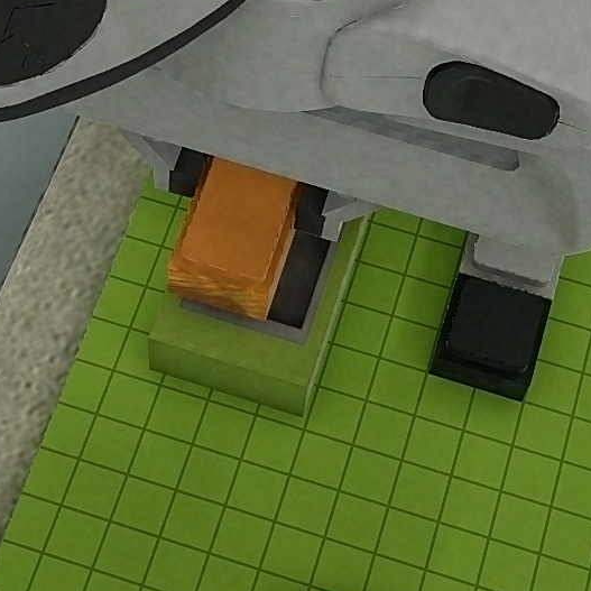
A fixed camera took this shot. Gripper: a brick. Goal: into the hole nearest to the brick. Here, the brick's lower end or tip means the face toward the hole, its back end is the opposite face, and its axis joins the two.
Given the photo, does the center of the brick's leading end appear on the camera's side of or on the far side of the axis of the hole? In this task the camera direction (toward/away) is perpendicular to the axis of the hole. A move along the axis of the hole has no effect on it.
Camera's side
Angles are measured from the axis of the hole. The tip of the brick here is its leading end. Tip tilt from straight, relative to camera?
2° away from the camera.
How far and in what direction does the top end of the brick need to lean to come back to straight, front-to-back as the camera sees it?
2° away from the camera
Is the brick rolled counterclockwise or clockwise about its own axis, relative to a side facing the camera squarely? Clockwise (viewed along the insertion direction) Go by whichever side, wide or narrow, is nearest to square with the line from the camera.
Clockwise
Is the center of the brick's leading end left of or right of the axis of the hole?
Left
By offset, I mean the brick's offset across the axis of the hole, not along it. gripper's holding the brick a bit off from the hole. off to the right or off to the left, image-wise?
to the left
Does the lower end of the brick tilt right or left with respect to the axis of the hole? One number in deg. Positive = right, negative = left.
0
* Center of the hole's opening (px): [278, 222]
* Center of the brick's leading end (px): [246, 219]
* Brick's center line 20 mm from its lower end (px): [248, 191]
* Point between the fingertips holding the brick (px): [252, 198]
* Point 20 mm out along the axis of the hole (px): [281, 192]
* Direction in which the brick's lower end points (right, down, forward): [-0.02, 0.43, 0.90]
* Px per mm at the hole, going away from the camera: 2.7
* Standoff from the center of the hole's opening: 7.6 mm
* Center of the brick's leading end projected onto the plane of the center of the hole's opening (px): [246, 230]
